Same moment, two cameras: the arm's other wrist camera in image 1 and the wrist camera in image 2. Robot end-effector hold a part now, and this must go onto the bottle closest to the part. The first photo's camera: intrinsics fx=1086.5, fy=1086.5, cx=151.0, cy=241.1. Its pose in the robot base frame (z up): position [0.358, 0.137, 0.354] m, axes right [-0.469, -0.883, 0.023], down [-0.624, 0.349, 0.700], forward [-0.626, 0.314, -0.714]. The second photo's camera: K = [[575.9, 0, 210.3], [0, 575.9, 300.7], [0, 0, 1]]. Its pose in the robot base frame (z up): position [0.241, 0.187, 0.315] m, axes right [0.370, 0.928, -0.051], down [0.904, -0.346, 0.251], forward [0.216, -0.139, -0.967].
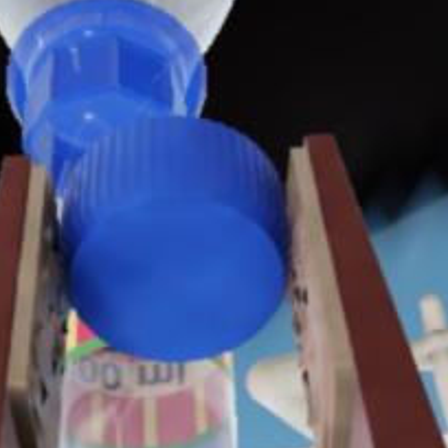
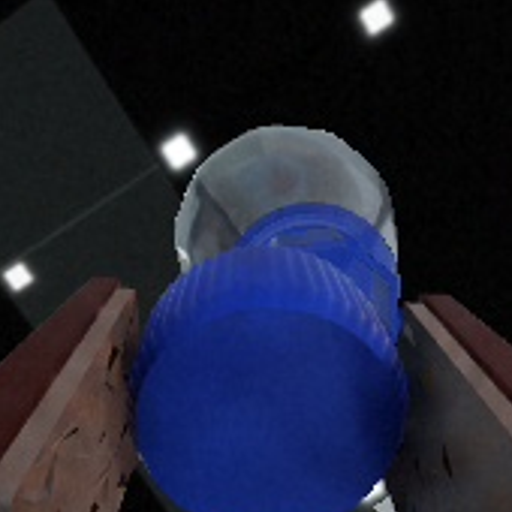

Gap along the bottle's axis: 15.5 mm
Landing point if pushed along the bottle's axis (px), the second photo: (257, 323)
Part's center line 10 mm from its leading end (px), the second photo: (263, 399)

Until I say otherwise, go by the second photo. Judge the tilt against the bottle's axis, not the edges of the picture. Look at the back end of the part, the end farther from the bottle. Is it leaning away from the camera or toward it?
Away

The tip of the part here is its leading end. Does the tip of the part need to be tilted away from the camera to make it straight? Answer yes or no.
yes
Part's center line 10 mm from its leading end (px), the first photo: (175, 255)

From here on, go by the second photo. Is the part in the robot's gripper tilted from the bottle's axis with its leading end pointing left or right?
Right
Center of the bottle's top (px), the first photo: (106, 151)
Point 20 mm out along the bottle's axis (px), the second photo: (343, 364)
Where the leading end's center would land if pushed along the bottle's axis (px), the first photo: (169, 138)
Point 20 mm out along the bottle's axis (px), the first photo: (105, 245)
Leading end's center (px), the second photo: (260, 358)
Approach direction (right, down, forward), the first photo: [-0.02, -0.70, 0.71]
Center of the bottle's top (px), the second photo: (321, 317)
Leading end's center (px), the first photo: (173, 210)
